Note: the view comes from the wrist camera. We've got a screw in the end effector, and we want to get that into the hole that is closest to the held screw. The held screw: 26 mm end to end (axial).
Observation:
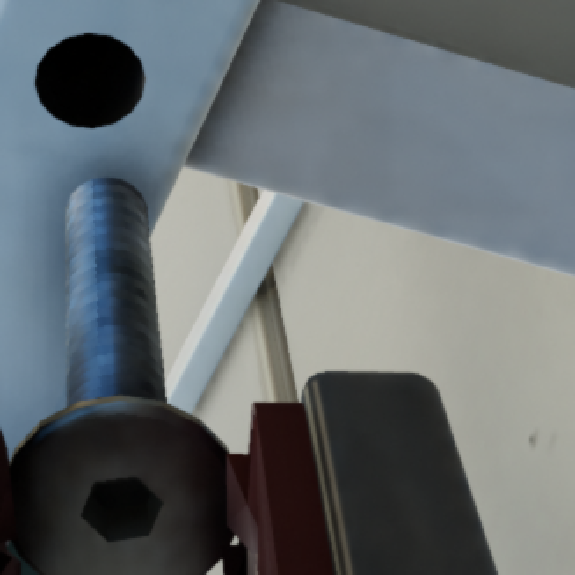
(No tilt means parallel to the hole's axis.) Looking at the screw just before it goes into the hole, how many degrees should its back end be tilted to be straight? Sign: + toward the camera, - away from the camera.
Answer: -7°
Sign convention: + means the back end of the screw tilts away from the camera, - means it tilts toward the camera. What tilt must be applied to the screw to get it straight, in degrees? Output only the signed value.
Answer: +7
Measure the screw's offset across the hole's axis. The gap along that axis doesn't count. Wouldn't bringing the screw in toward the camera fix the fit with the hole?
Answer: Yes
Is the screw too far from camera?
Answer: Yes
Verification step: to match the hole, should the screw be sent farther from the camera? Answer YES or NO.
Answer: NO
